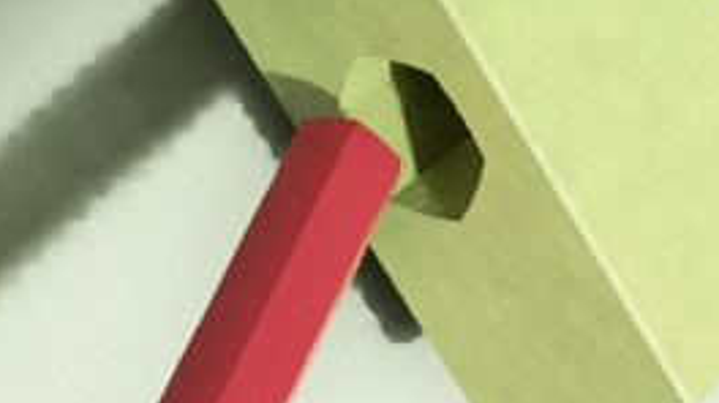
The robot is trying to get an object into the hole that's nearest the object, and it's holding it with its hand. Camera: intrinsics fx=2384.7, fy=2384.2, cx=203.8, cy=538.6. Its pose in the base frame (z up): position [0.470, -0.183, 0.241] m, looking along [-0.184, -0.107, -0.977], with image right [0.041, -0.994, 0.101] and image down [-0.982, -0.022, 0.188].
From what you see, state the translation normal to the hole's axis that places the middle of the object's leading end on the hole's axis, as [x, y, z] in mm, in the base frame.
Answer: [-0.1, -1.8, 2.8]

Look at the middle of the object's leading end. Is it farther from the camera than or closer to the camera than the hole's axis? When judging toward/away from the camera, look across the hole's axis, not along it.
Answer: Farther

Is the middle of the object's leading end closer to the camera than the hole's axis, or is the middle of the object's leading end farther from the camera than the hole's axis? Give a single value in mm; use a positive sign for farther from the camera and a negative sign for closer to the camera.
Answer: +3

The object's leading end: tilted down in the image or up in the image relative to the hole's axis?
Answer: Up

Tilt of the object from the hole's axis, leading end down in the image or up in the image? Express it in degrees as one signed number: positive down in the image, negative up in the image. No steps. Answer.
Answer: -21

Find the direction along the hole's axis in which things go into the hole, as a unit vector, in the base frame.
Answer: [0.51, -0.73, -0.46]

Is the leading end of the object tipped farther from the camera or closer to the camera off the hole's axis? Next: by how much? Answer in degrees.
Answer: 8° farther

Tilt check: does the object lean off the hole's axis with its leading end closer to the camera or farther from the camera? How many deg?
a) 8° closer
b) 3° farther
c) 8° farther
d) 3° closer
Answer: c
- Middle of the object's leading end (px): [346, 158]
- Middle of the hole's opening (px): [408, 139]
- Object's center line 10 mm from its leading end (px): [295, 262]
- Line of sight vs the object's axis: 51°
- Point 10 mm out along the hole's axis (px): [311, 212]
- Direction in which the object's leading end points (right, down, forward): [0.38, -0.79, 0.49]
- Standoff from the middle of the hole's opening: 3 mm
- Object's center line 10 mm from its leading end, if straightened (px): [248, 232]
